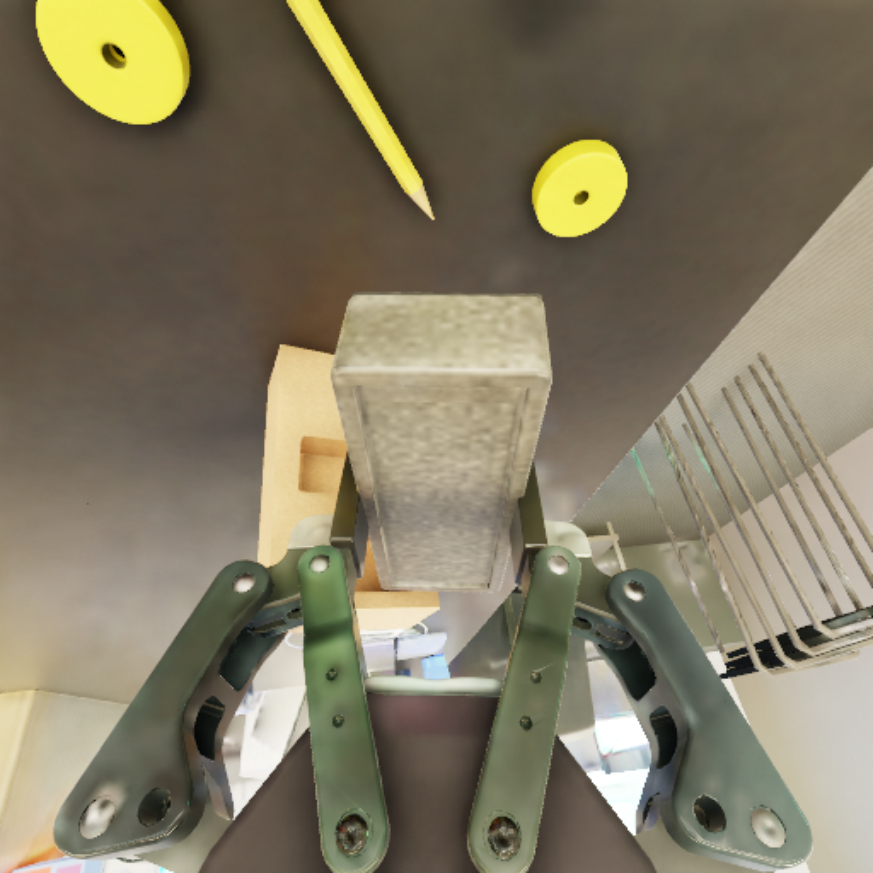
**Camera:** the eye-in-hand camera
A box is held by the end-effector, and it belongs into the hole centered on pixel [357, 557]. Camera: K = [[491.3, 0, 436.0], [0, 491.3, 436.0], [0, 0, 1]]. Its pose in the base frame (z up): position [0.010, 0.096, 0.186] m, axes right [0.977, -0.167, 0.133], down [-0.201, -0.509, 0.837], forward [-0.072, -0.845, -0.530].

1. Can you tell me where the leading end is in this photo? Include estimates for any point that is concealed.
(442, 560)

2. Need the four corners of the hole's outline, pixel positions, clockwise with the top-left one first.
(298, 522), (408, 528), (415, 591), (296, 592)

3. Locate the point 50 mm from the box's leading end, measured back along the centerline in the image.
(442, 503)

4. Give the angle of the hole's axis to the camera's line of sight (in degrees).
27 degrees

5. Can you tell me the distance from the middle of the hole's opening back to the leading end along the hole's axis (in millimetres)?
12.8 mm

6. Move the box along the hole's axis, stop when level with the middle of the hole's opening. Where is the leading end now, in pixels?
(429, 569)

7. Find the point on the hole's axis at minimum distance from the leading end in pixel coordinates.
(367, 546)

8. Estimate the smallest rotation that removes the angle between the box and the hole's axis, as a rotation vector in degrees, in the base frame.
[4, -3, -25]

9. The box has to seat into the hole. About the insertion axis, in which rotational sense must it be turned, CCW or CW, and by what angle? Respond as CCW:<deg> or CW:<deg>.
CCW:10

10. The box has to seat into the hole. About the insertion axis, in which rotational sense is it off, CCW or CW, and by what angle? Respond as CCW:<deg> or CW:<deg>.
CW:10

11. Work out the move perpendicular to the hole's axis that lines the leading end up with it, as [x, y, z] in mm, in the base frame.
[-27.3, 19.2, -4.9]

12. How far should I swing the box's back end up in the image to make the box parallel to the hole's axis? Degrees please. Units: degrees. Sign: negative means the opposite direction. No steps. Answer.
-1

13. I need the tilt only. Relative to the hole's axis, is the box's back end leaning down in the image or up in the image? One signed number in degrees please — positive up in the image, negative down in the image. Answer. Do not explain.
+1

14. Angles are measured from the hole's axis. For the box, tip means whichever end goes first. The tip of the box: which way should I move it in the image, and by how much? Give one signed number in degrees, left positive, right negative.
26°

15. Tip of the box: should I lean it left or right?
Left.

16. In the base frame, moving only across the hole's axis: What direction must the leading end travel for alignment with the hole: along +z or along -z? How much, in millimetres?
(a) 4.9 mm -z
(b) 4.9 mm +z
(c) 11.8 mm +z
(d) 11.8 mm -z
a

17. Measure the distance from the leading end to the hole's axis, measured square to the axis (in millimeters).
33.8 mm
